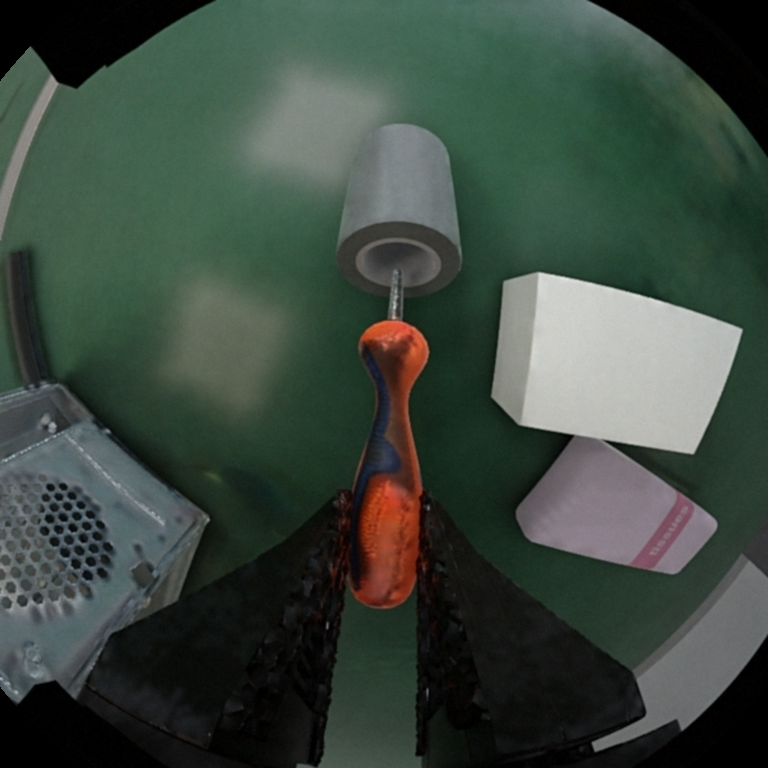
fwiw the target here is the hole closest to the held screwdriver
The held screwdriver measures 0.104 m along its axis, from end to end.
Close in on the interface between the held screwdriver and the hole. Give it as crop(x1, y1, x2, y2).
crop(220, 220, 570, 570)
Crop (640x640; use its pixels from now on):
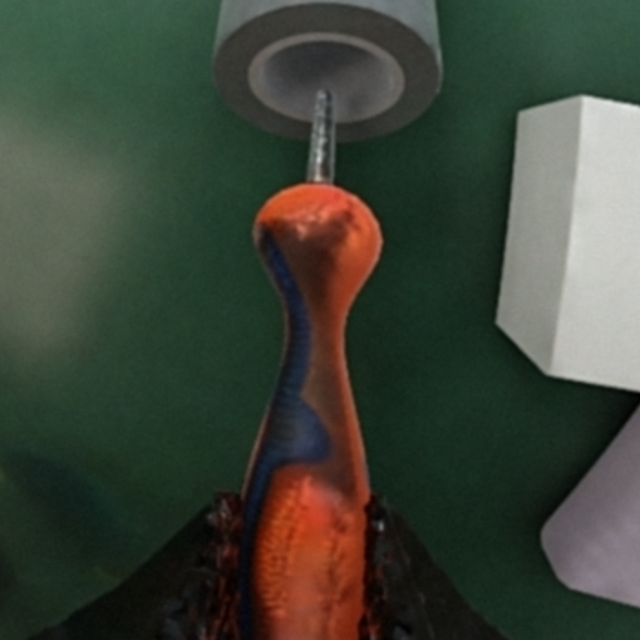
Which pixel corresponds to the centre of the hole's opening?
(326, 82)
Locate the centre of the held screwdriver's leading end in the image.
(326, 92)
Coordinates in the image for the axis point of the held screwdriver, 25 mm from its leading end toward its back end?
(318, 240)
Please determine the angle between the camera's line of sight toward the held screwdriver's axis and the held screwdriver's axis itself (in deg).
67
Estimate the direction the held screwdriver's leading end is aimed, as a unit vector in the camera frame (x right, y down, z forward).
[0.05, -1.00, 0.06]
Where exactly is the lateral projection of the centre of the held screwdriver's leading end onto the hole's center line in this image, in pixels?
(326, 83)
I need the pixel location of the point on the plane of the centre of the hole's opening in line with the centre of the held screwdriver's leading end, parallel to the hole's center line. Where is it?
(326, 91)
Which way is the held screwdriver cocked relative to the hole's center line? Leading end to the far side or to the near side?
near side
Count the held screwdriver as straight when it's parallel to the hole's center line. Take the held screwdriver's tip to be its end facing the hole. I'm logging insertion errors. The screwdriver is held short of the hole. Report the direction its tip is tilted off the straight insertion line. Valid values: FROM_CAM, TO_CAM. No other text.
TO_CAM
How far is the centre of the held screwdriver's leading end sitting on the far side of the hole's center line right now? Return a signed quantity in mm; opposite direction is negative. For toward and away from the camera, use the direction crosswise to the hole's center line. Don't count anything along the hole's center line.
2.5
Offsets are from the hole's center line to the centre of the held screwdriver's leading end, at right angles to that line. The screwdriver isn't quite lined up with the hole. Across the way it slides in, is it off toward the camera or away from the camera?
away
